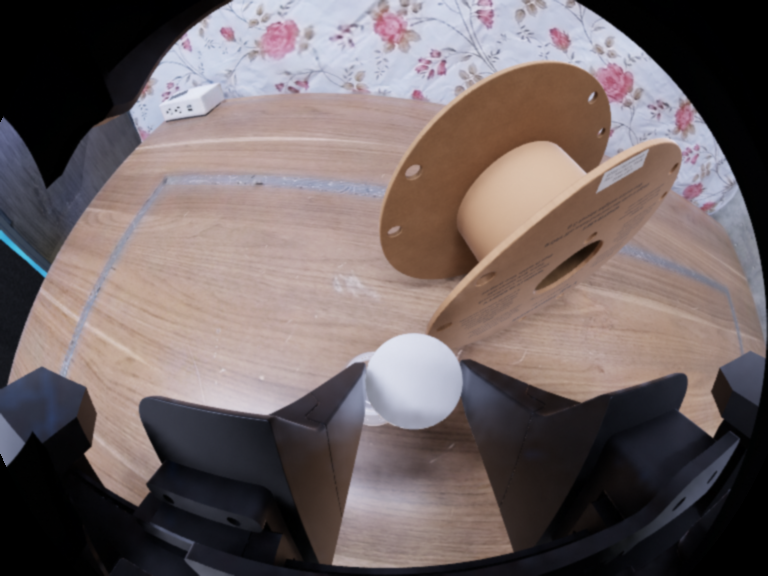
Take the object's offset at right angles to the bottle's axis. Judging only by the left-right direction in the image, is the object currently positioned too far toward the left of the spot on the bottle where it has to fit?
No
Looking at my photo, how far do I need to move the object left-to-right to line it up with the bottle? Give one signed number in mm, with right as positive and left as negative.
-16 mm
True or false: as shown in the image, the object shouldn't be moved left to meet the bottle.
False
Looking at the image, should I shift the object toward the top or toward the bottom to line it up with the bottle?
Shift it toward the top of the image.
